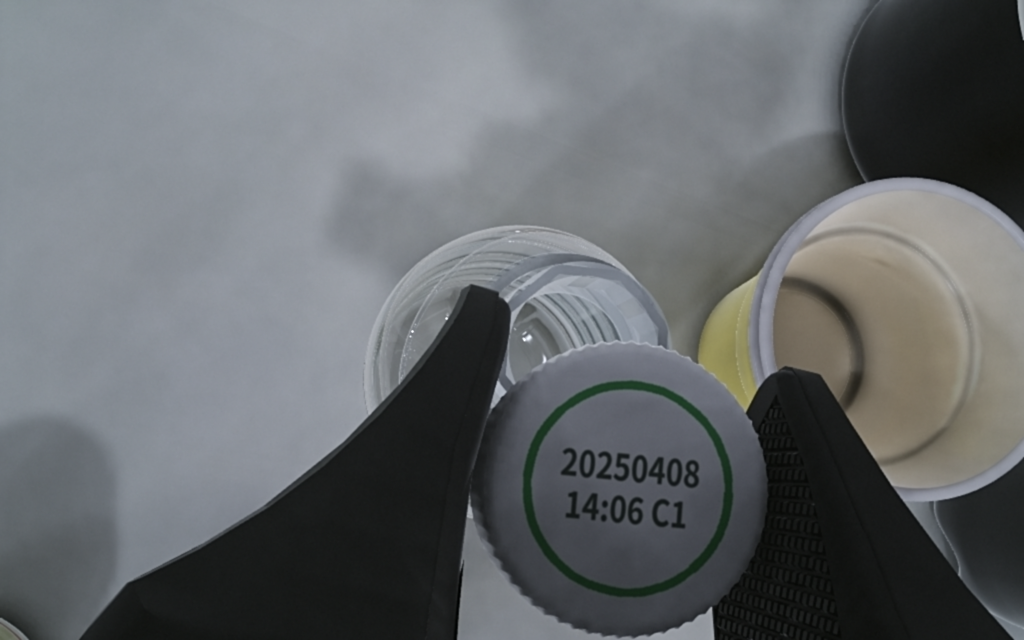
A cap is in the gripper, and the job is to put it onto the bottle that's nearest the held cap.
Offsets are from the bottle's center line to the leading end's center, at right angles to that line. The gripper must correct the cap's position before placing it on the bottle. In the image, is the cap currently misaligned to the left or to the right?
To the left
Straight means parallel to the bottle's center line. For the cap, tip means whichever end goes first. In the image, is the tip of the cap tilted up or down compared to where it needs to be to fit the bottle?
down
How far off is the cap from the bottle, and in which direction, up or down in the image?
17.1 mm down
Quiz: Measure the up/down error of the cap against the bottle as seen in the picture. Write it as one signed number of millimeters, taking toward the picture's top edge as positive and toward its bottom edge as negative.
-17.1 mm
